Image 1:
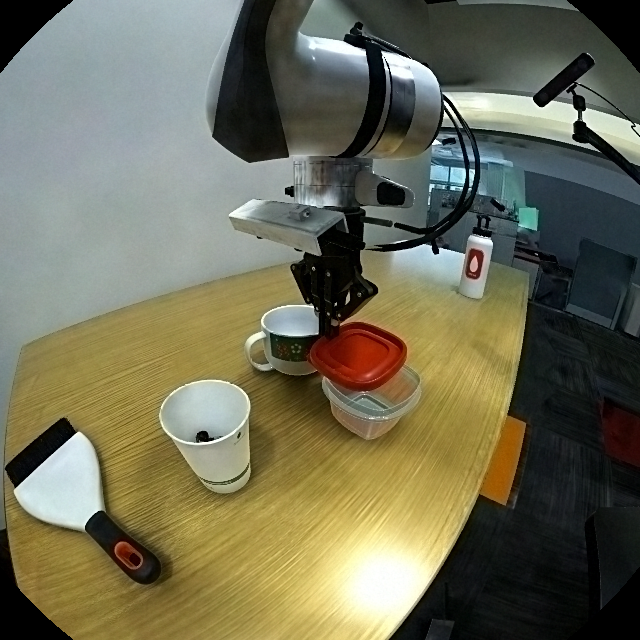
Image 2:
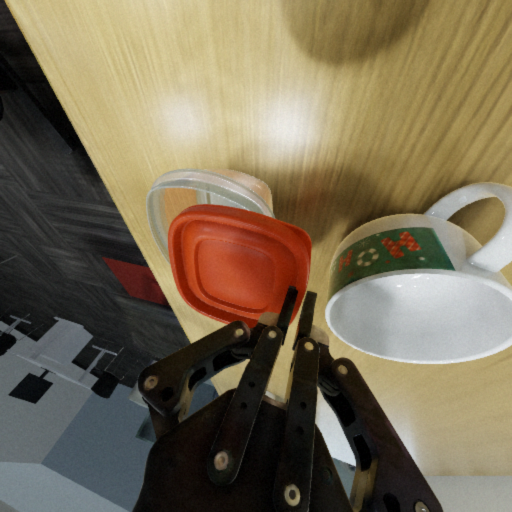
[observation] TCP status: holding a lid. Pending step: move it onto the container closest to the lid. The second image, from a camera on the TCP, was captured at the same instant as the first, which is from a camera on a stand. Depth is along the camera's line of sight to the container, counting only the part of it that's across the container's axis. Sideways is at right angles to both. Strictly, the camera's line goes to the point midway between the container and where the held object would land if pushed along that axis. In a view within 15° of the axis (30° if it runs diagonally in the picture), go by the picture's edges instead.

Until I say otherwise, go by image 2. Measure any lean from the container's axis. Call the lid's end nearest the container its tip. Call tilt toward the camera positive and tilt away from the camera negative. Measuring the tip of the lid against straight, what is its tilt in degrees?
-8°
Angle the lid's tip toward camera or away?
toward
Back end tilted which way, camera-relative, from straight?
Toward the camera.
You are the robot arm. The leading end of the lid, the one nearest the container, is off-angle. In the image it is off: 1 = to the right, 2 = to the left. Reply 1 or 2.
1
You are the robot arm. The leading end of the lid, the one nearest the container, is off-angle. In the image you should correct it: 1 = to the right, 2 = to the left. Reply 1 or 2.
2
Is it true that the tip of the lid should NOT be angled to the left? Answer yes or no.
no
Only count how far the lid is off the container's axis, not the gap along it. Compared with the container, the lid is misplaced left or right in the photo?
Right
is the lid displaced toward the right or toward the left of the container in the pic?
toward the right
